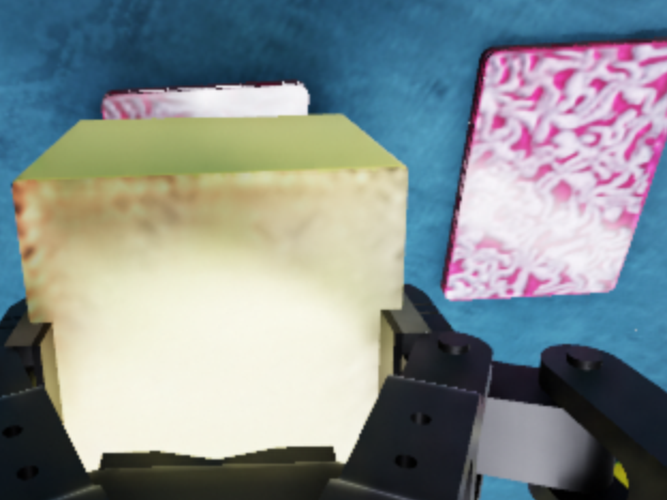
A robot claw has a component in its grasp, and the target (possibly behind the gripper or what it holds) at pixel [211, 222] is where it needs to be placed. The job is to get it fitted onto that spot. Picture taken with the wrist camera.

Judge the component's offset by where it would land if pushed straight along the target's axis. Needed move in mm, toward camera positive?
-3.8 mm
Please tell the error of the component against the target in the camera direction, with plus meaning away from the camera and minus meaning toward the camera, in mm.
-3.8 mm
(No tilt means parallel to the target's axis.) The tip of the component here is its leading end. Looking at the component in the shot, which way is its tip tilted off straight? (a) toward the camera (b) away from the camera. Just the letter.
b
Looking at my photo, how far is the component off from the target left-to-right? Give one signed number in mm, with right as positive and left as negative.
+1.1 mm
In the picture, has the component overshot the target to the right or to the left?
It has overshot to the right.
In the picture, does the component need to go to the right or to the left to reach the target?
It needs to go to the left.
